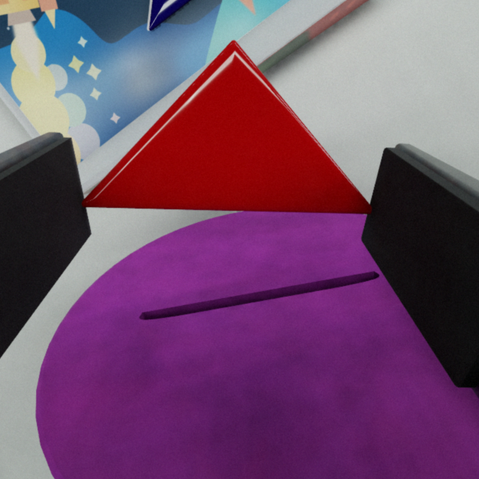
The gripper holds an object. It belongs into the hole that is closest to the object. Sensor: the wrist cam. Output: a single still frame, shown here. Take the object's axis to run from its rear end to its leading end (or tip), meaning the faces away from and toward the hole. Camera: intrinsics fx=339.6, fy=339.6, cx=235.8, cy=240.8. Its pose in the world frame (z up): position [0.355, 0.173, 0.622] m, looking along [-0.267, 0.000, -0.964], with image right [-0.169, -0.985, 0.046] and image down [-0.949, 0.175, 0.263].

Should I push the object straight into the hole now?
No. Swing the object's rear end 11.1 degrees left and 9.2 degrees towards the camera, pivoting on its leading end. Turn it 3.2 degrees counterclockwise, as seen from its rear end. Shift the object 4.7 mm right and 4.8 mm away from the camera. Then slide it straight in.
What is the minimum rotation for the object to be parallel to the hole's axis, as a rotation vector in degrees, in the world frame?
[-3, -9, 11]
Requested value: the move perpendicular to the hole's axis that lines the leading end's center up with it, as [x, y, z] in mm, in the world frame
[1.1, -4.8, -4.5]
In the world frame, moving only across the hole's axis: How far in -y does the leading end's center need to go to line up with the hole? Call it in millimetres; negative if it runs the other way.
4.8
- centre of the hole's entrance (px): x=259, y=296
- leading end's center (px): x=229, y=210
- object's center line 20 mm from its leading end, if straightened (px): x=216, y=139
